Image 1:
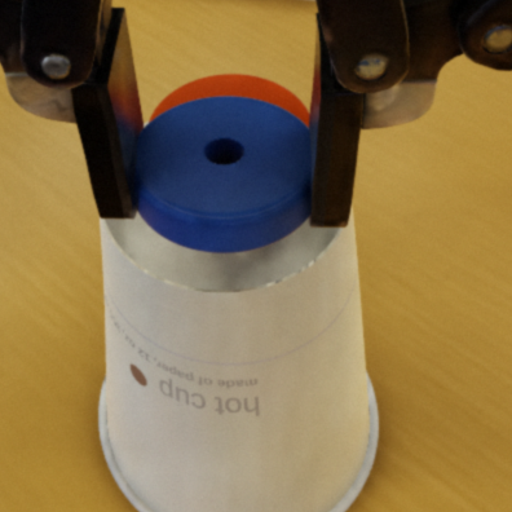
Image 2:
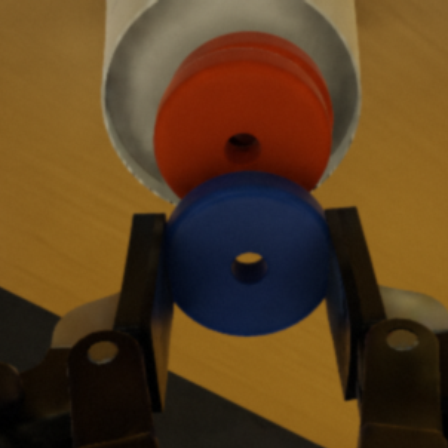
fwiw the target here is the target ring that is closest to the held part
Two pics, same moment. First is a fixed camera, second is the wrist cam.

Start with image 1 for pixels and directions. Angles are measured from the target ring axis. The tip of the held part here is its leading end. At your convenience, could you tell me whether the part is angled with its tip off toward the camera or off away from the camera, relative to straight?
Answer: Toward

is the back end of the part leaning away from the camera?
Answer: yes

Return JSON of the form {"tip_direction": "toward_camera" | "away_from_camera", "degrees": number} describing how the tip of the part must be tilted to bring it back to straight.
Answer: {"tip_direction": "away_from_camera", "degrees": 6}

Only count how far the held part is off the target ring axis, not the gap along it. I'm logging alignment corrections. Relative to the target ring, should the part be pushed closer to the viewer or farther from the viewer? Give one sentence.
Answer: It should be pushed farther from the viewer.

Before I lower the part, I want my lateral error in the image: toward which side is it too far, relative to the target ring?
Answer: The left.

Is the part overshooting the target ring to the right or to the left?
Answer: left
